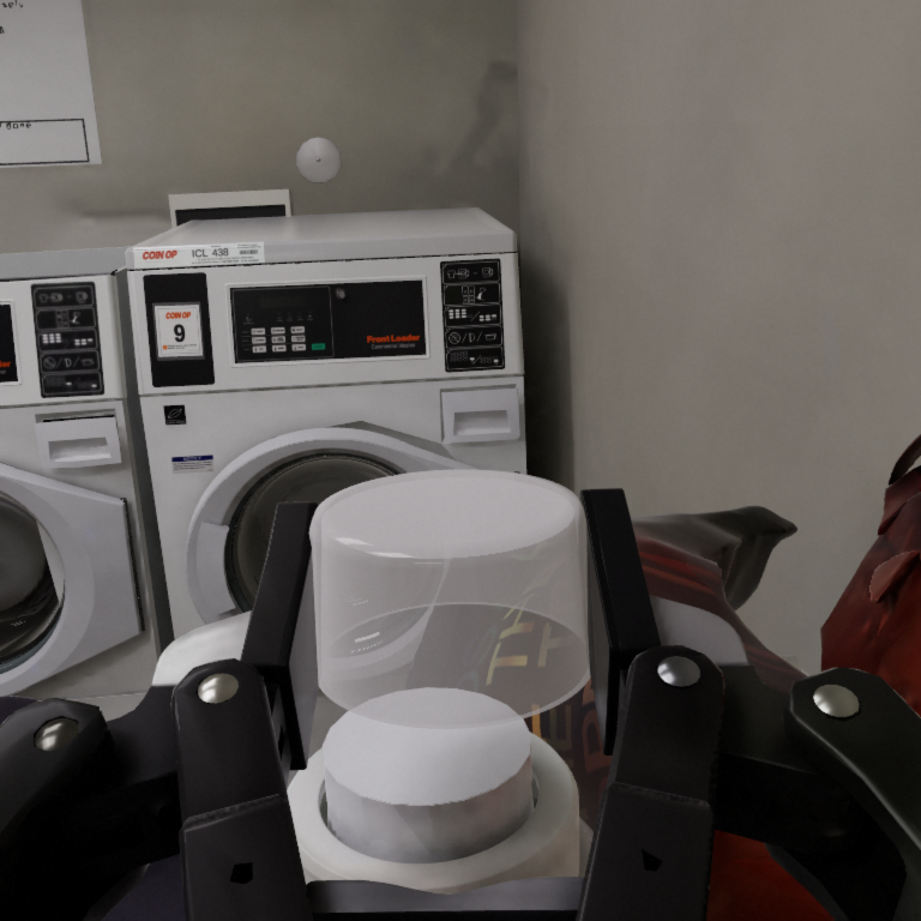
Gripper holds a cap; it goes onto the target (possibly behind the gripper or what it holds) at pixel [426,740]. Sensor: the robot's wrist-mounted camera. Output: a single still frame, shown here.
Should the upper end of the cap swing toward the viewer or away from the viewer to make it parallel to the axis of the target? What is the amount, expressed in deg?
Toward, 3°
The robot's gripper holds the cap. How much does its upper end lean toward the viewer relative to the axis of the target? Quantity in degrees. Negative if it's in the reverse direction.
-3
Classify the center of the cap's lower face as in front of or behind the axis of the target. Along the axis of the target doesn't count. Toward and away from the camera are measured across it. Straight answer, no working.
In front
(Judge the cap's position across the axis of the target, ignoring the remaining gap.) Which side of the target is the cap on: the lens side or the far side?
the lens side
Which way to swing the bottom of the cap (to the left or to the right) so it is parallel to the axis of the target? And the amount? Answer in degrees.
0°
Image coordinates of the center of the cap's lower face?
[455, 658]
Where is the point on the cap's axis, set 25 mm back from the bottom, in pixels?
[448, 512]
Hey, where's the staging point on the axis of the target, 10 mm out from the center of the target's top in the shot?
[424, 694]
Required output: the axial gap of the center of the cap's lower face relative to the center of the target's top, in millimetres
29 mm
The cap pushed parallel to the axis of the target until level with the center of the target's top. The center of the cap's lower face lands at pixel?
[461, 808]
